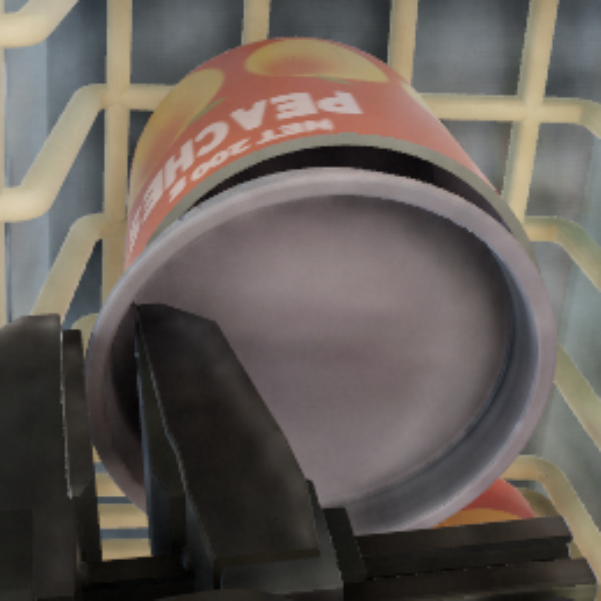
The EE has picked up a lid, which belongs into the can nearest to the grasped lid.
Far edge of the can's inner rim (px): [380, 488]
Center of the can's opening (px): [332, 331]

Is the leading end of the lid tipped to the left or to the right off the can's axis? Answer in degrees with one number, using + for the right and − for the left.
-1
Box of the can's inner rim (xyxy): [131, 143, 532, 497]
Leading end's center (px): [310, 349]
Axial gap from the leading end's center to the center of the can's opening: 7.7 mm

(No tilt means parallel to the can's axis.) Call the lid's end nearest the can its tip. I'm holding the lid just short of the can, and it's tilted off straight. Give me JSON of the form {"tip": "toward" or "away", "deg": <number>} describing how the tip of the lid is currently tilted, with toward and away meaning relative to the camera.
{"tip": "toward", "deg": 6}

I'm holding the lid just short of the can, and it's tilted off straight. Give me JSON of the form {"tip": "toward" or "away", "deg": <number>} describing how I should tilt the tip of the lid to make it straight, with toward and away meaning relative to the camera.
{"tip": "away", "deg": 6}
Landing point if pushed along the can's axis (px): [303, 323]

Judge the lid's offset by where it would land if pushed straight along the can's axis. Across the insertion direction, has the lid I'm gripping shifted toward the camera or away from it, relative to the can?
It has shifted toward the camera.

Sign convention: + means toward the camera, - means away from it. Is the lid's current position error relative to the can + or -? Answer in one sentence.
The error is +.
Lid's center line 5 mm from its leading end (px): [317, 371]

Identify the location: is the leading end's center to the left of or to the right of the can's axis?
Left

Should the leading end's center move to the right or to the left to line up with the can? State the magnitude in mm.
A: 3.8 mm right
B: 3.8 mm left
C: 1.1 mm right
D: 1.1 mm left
A
